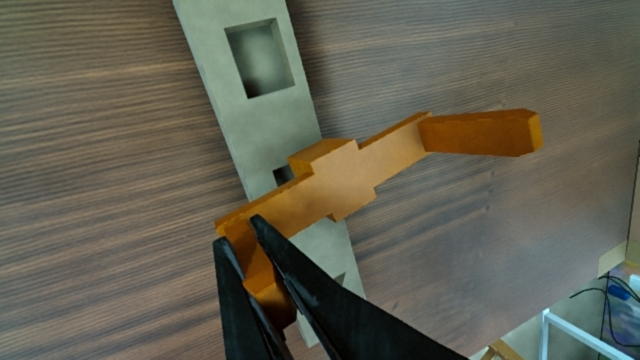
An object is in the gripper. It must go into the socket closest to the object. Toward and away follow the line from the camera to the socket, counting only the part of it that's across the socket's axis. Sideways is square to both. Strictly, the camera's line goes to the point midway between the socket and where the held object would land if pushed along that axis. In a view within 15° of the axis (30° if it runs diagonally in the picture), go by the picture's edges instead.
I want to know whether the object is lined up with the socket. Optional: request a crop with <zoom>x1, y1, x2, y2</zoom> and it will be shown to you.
<zoom>180, 50, 460, 330</zoom>
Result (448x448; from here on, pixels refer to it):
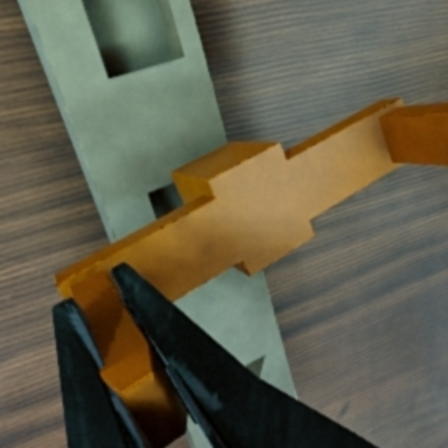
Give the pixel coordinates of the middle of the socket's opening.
(196, 222)
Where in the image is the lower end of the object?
(218, 196)
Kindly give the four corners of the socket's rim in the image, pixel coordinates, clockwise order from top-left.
(147, 192), (216, 166), (239, 249), (176, 277)
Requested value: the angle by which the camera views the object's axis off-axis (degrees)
24
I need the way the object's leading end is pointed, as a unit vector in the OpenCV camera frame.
[-0.40, -0.13, 0.91]
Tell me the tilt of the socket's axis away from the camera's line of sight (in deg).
24
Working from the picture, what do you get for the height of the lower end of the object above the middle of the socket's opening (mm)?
2
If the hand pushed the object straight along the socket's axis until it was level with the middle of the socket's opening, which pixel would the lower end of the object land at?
(216, 195)
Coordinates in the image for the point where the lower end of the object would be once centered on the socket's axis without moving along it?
(197, 223)
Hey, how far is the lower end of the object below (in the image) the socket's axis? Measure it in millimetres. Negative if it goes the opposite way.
-11
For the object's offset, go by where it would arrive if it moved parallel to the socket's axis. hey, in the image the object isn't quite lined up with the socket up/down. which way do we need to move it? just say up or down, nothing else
down
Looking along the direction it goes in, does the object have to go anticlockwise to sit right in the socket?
No
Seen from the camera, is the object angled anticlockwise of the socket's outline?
Yes
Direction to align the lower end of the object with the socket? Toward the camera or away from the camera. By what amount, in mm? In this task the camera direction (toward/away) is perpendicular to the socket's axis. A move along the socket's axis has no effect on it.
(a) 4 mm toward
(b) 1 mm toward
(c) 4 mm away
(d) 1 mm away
b
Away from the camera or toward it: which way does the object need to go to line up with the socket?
toward
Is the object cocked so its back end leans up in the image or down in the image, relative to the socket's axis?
up
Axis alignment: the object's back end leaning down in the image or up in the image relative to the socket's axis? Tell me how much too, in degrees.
4° up
